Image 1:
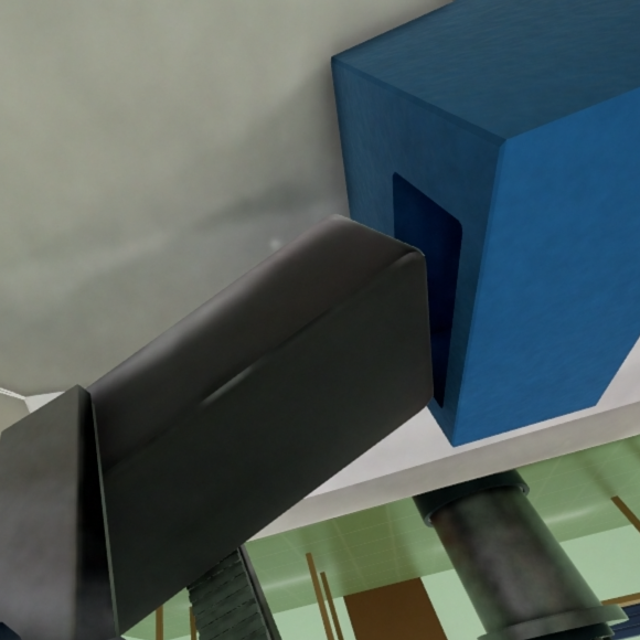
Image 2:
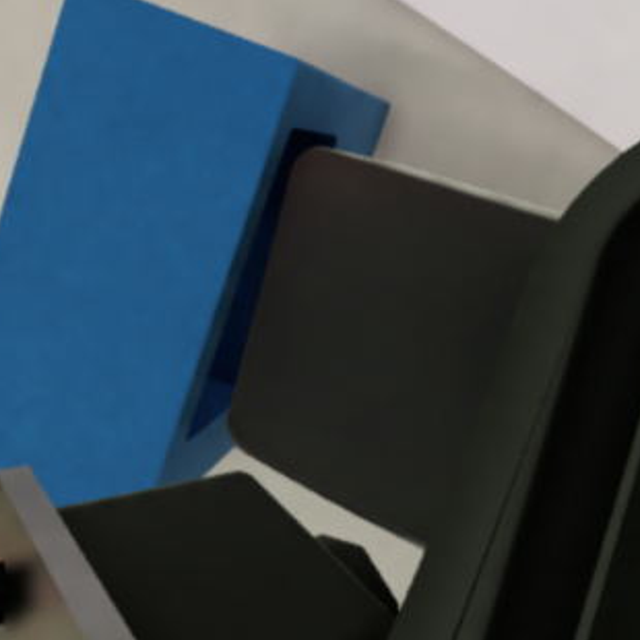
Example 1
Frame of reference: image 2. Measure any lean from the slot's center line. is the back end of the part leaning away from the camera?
no
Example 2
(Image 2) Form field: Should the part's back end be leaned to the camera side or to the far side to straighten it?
The back end should be leaned 19.1° to the far side.
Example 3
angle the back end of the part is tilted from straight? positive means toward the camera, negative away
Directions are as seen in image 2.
+19.1°
